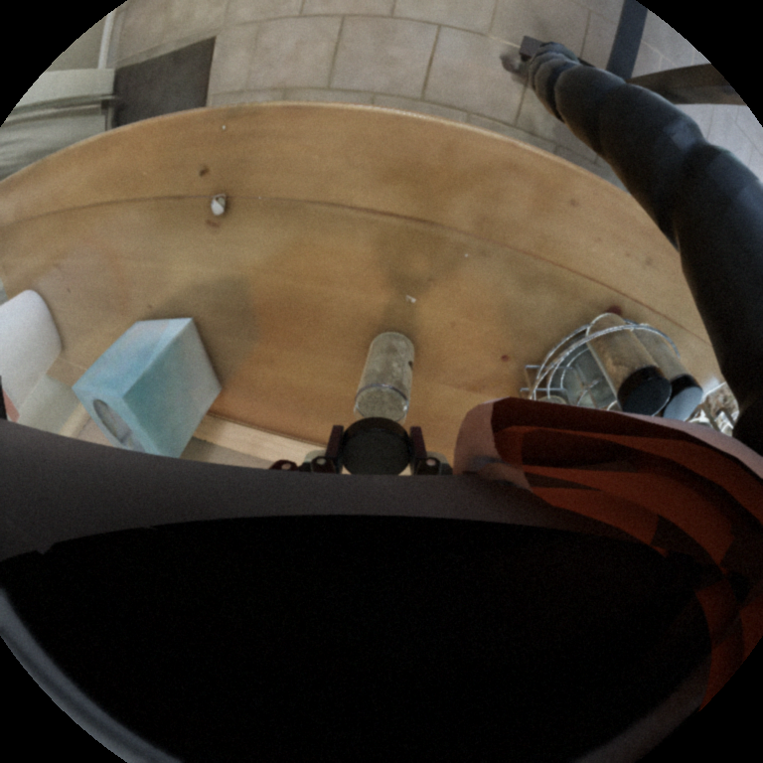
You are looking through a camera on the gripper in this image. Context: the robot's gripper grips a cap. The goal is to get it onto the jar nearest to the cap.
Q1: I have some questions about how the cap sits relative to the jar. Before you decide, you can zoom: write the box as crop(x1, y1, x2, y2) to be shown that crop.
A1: crop(290, 340, 460, 510)
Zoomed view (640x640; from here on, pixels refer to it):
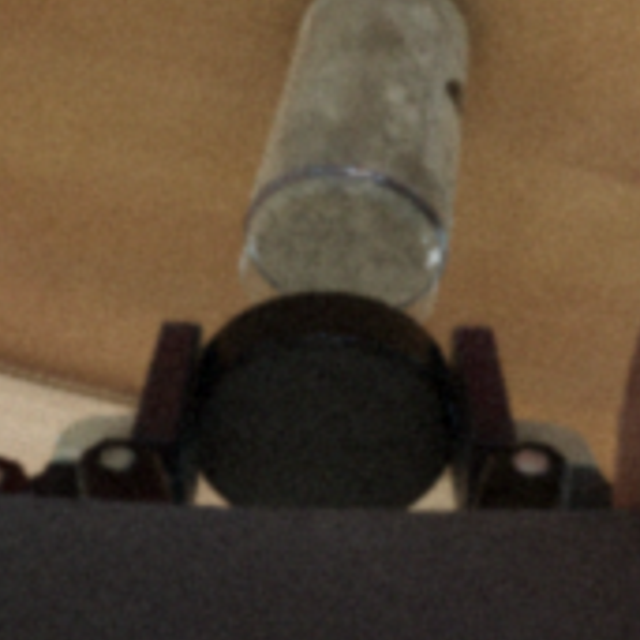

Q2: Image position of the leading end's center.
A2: [322, 394]

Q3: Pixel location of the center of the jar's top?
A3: [337, 285]

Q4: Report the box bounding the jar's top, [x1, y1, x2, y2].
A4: [239, 212, 436, 349]

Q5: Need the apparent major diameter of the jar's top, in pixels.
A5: 199

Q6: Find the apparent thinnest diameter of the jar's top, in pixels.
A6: 134

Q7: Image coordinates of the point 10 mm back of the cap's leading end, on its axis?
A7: [322, 433]

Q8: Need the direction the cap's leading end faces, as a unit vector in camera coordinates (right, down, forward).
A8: [-0.02, -0.49, 0.87]

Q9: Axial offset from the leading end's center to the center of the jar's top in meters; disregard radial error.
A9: 0.038 m

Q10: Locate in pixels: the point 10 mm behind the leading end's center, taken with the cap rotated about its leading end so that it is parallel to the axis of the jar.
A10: [312, 440]

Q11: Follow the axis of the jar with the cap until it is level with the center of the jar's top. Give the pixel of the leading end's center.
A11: [351, 242]

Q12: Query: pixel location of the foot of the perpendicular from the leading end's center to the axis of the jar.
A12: [306, 435]

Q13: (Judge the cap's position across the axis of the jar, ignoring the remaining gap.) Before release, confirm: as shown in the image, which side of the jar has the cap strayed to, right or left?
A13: Right

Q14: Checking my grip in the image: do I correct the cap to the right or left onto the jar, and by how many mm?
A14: Left, 1 mm

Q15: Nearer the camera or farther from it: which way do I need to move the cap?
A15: Farther from it.

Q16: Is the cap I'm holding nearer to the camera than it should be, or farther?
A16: It's nearer than it should be.

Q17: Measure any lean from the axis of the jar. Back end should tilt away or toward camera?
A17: away

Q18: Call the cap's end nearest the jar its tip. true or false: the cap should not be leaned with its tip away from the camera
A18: true

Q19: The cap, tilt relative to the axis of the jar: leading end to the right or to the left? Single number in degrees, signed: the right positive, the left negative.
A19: -8

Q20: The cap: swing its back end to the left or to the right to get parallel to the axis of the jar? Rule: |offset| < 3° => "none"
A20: left

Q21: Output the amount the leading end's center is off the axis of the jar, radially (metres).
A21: 0.013
